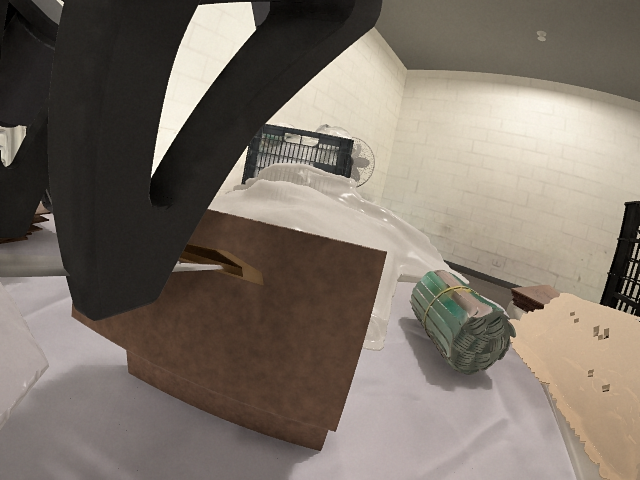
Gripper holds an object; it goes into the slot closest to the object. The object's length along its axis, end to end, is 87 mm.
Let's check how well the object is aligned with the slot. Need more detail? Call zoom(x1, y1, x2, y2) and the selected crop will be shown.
zoom(0, 120, 360, 480)
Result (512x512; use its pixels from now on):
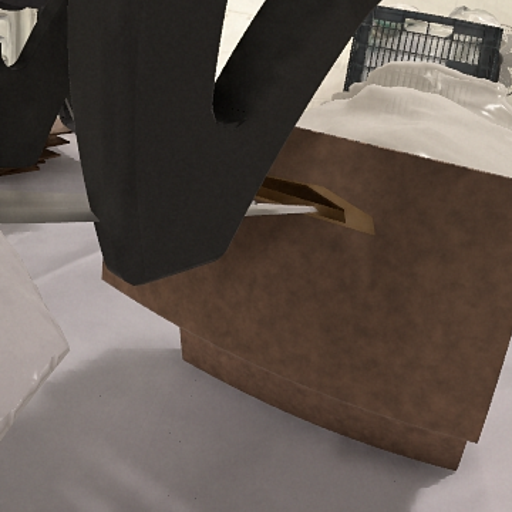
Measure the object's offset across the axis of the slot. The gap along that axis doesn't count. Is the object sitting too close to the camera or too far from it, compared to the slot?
Too far
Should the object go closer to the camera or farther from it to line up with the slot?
Closer
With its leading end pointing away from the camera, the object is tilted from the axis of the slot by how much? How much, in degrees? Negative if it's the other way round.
1
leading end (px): [230, 203]
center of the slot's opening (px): [244, 179]
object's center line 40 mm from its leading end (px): [59, 201]
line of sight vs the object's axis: 35°
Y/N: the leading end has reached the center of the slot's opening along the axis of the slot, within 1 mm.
no
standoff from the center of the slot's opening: 3 mm
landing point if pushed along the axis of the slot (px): [239, 203]
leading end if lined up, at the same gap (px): [235, 178]
